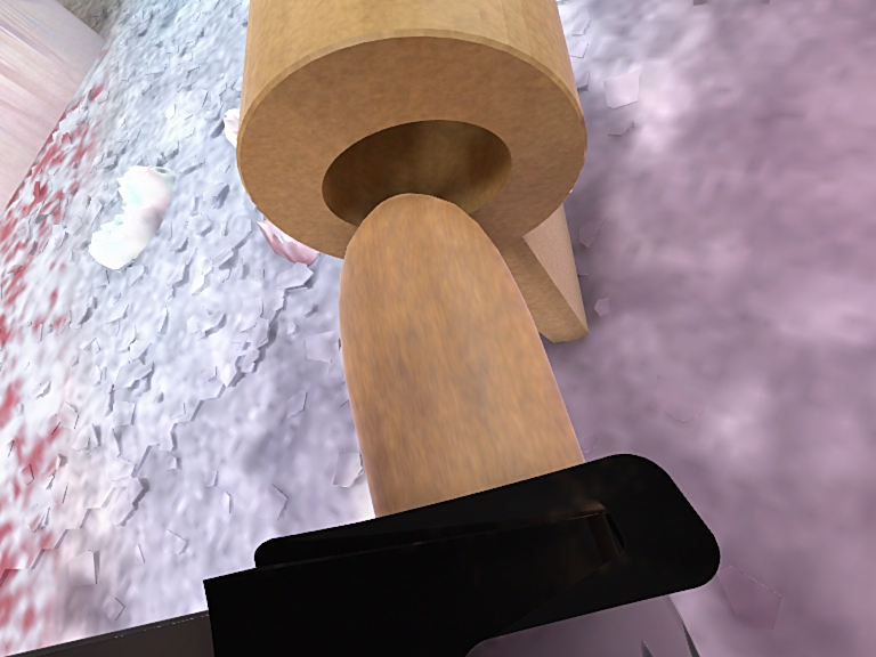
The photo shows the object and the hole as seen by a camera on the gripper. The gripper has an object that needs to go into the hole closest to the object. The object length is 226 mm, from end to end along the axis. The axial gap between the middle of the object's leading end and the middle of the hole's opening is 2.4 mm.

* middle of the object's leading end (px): (395, 205)
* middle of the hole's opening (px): (415, 183)
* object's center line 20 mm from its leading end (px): (428, 316)
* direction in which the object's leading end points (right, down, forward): [-0.27, -0.90, 0.34]
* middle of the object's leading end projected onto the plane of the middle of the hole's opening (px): (395, 192)
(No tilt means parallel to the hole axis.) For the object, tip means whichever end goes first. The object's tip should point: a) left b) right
b
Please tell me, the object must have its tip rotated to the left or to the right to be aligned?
To the right.
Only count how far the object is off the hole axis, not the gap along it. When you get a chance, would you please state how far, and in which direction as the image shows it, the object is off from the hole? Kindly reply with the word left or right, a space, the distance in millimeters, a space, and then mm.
left 3.4 mm
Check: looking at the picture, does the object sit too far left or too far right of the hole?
Too far left
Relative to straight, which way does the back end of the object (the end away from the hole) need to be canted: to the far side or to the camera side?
Camera side
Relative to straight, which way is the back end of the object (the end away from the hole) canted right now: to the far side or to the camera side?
Far side
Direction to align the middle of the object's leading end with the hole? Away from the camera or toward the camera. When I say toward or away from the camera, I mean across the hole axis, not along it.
toward
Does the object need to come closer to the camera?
Yes.
